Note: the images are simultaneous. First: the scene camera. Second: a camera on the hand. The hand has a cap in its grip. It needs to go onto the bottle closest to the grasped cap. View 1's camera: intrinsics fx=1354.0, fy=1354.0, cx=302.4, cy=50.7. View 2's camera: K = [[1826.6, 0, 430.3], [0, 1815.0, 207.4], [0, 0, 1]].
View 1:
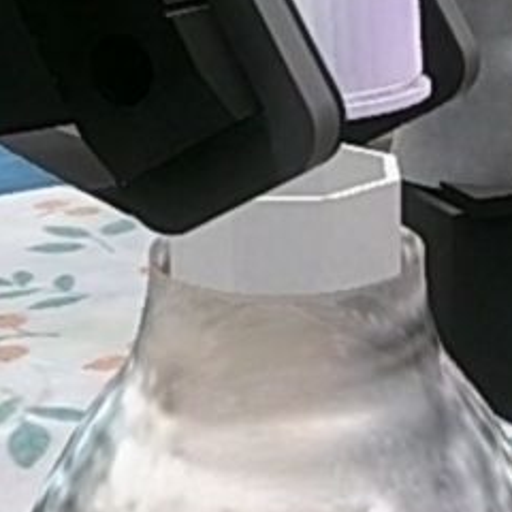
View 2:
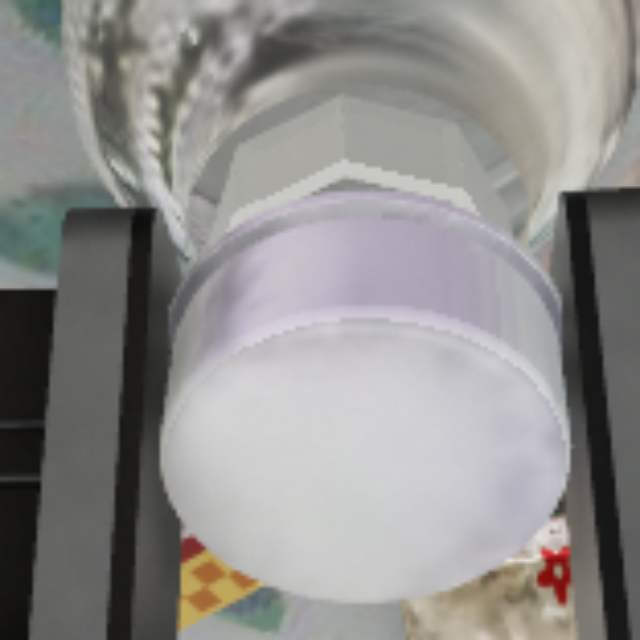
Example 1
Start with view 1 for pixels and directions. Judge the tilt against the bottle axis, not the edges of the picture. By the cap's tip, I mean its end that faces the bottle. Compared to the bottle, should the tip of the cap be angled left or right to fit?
Left.

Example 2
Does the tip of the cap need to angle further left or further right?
Further left

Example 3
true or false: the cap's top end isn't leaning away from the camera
false
